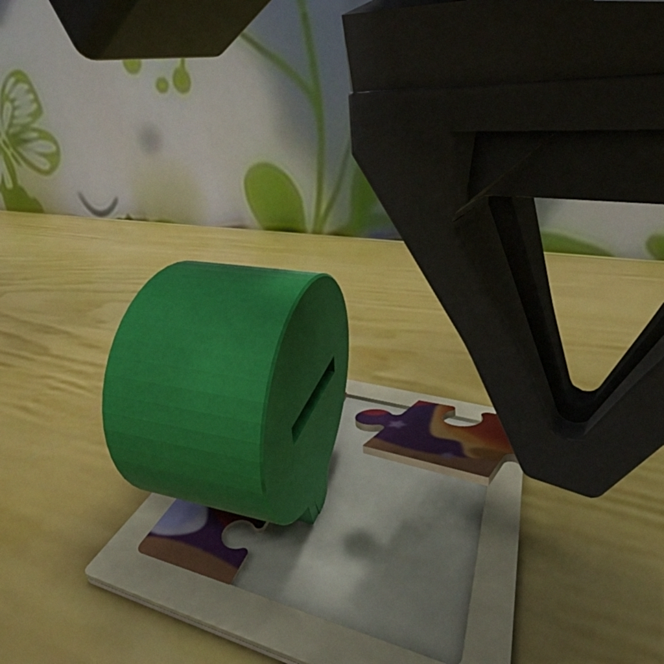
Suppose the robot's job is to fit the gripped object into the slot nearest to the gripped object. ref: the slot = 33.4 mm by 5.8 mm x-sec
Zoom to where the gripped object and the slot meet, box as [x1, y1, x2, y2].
[170, 220, 520, 570]
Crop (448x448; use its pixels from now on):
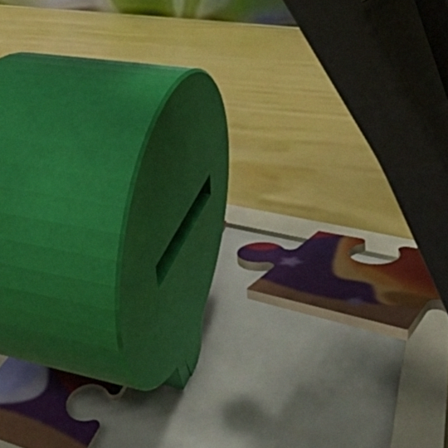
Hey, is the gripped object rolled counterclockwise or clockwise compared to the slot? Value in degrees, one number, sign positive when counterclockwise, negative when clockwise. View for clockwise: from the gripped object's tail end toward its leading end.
-13
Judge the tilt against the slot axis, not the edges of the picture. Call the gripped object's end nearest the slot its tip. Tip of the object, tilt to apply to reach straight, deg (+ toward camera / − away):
19°
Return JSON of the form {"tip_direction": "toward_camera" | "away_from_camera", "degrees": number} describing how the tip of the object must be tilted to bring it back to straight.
{"tip_direction": "toward_camera", "degrees": 19}
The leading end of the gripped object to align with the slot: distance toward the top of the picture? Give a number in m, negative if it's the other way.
0.0032
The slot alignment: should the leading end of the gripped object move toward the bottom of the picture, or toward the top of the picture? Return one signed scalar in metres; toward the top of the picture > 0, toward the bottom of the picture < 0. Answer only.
0.0032
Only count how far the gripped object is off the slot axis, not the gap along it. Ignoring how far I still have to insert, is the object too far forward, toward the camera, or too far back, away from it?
It's too far back.
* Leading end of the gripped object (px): x=240, y=251
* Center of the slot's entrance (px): x=186, y=226
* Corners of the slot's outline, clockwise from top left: x=210, y=173, x=210, y=194, x=157, y=290, x=155, y=266
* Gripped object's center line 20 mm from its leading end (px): x=329, y=270
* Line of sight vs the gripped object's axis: 59°
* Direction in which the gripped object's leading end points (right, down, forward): [-0.81, -0.08, 0.58]
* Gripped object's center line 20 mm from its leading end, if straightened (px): x=337, y=269
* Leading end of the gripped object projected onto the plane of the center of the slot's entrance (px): x=188, y=242
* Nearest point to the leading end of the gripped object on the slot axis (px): x=240, y=235
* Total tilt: 19°
